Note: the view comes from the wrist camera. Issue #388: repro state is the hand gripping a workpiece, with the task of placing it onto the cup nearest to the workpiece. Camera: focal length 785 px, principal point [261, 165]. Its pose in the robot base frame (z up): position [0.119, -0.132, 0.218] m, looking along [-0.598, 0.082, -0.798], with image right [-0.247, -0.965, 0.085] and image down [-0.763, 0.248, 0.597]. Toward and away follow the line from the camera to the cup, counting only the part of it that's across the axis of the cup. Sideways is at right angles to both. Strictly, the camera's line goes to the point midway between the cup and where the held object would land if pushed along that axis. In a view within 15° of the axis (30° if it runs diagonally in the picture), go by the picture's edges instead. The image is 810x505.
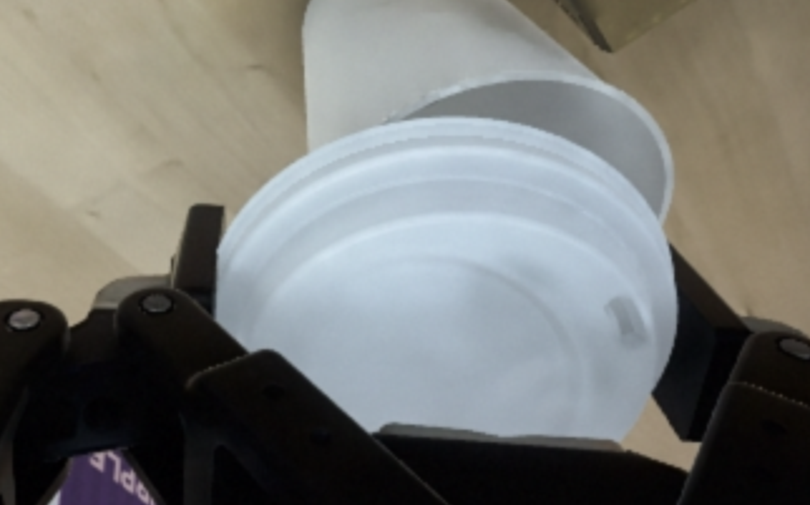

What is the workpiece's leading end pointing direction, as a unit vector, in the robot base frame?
[-0.15, -0.10, -0.98]
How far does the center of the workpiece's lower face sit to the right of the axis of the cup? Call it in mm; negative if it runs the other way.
-16.6
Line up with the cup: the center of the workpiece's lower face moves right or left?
Right
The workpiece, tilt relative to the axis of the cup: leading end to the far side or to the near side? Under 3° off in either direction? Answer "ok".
Far side
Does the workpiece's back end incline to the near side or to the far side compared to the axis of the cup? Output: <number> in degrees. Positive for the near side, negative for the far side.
+10
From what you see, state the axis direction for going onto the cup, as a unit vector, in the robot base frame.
[0.00, 0.00, -1.00]
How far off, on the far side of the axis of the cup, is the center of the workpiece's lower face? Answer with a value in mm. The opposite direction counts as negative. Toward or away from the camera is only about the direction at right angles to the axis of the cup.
-8.4
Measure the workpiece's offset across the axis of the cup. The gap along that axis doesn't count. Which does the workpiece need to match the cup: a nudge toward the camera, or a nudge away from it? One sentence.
It needs a nudge away from the camera.
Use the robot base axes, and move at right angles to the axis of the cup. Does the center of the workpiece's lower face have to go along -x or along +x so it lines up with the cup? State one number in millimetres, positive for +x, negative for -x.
-5.5
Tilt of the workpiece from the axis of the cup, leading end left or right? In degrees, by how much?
Right, 4°
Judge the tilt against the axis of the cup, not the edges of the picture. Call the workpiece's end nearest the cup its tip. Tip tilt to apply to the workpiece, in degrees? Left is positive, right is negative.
+4°
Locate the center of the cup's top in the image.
[489, 230]
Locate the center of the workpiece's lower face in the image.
[432, 321]
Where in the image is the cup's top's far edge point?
[528, 337]
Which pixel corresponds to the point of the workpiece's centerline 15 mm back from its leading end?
[445, 382]
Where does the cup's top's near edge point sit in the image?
[438, 90]
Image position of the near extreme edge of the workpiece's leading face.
[351, 133]
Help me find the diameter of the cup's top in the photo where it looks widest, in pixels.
380 px
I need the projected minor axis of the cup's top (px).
261 px
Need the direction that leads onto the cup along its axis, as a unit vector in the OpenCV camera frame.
[-0.09, -0.60, 0.80]
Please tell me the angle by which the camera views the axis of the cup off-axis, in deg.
46°
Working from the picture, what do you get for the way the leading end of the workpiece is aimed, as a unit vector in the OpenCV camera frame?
[0.05, -0.49, 0.87]
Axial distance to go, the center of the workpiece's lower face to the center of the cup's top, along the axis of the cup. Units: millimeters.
24.4 mm
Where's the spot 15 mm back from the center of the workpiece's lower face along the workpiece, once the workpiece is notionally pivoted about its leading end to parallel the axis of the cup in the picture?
[456, 389]
